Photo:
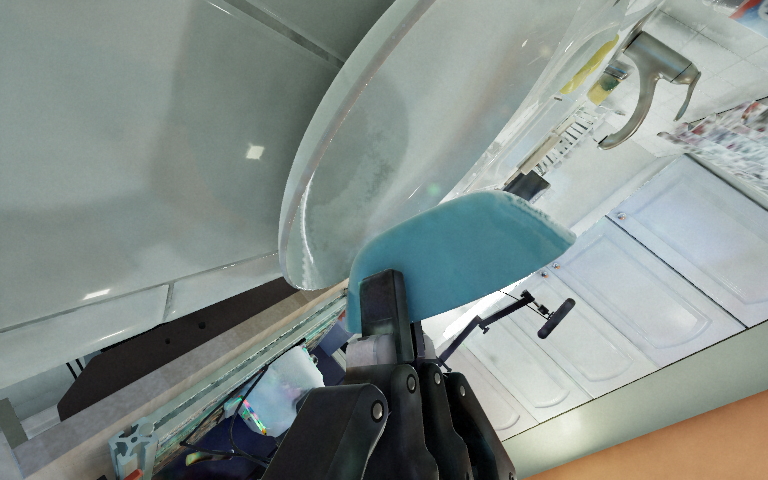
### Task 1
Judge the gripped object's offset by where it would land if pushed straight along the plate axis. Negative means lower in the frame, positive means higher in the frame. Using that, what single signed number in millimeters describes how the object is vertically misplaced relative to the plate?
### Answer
-28.1 mm
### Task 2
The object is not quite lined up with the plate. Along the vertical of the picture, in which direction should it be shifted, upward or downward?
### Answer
Upward
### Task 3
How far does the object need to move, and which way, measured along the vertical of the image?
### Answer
28.1 mm toward the top
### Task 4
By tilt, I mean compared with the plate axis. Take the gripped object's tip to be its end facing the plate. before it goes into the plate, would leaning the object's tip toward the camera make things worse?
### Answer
yes
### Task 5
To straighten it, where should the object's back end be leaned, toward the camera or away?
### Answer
It should be leaned toward the camera.
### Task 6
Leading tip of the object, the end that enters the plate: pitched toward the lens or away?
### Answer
Toward the lens
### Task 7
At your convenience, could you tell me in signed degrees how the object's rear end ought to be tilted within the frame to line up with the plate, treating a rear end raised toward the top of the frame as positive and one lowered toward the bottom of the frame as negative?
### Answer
+22°
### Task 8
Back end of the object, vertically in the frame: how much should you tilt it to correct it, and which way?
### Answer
22°, up
